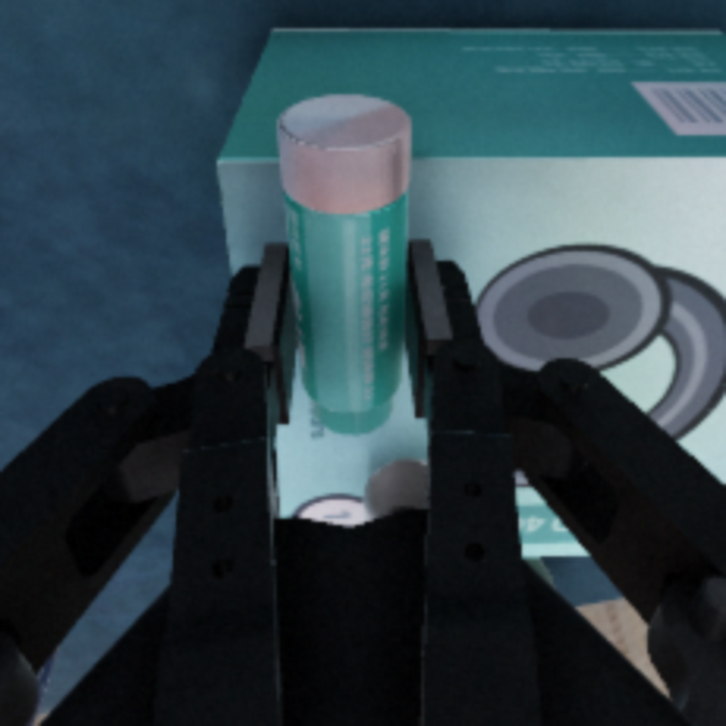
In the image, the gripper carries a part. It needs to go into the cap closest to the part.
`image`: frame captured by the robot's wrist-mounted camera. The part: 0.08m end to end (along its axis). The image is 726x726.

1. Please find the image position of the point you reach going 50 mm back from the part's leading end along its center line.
(348, 245)
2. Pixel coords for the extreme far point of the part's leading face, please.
(355, 373)
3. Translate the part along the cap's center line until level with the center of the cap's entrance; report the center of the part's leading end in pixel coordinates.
(355, 490)
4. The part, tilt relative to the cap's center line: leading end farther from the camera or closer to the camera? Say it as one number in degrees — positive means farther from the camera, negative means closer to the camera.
1
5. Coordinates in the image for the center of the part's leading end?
(353, 402)
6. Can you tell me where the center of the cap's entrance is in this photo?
(407, 492)
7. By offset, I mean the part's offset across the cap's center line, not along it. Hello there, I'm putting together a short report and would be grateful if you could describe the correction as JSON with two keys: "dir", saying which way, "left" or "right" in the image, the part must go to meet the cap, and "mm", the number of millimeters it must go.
{"dir": "right", "mm": 15.2}
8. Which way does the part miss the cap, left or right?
left
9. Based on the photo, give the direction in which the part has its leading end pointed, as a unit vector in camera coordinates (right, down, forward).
[-0.03, 0.83, 0.56]
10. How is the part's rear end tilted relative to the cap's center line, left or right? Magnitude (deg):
0°
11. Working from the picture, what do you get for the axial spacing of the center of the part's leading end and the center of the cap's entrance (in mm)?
36.4 mm
